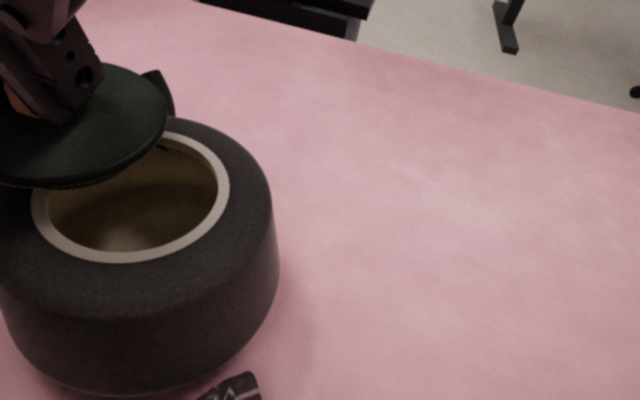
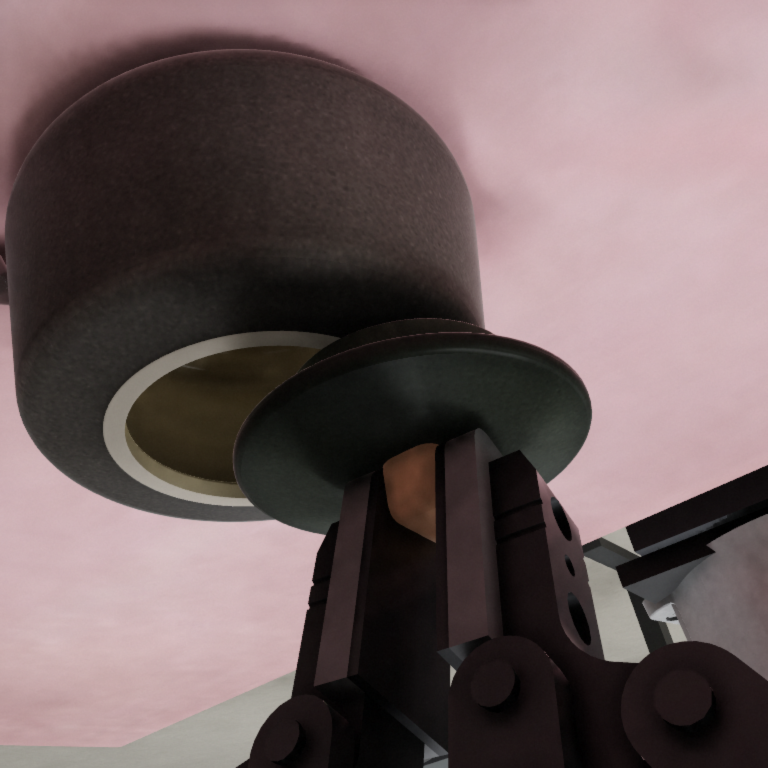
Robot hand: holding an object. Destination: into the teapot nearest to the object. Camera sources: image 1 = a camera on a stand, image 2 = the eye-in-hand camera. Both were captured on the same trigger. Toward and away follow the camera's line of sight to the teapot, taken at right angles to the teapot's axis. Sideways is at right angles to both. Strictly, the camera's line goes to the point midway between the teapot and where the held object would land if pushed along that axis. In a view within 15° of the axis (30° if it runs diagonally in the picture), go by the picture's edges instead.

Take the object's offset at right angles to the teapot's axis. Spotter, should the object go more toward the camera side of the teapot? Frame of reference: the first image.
Yes

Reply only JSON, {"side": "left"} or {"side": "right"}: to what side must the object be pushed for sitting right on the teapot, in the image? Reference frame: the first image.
{"side": "right"}

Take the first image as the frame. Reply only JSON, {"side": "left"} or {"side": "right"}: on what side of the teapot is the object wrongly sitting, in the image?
{"side": "left"}

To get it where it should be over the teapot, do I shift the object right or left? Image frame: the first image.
right
